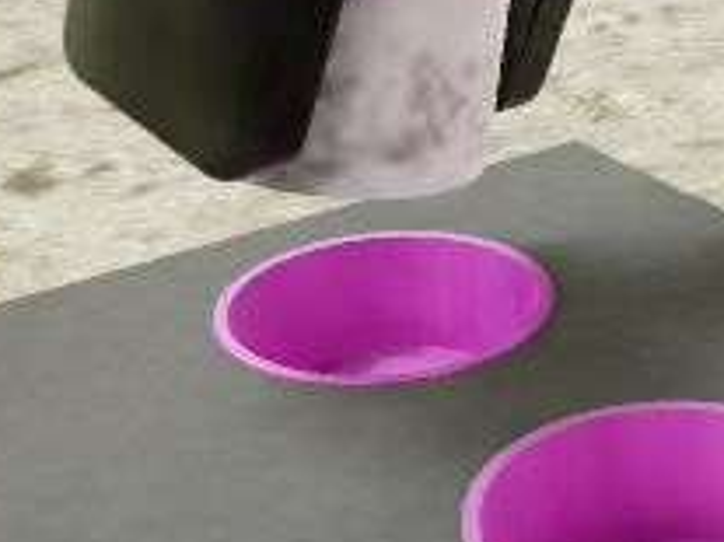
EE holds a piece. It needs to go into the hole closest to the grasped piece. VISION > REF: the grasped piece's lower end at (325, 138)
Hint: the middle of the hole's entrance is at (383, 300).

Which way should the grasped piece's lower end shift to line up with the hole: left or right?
Right
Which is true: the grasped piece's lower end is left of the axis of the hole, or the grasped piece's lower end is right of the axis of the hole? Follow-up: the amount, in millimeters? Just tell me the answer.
Left, 4 mm
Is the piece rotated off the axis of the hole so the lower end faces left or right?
Left
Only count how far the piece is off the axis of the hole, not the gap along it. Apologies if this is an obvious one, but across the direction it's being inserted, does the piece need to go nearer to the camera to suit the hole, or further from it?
further
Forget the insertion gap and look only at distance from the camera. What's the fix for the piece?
Move it away from the camera.
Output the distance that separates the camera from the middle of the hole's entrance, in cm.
15.4 cm
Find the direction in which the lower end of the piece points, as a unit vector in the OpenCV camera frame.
[-0.14, 0.88, 0.46]
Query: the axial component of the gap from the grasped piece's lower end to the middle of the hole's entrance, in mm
20 mm
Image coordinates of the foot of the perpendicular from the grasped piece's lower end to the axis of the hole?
(365, 105)
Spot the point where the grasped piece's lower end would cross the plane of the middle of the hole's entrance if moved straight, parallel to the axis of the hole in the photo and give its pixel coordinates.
(347, 340)
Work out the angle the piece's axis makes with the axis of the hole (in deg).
11°
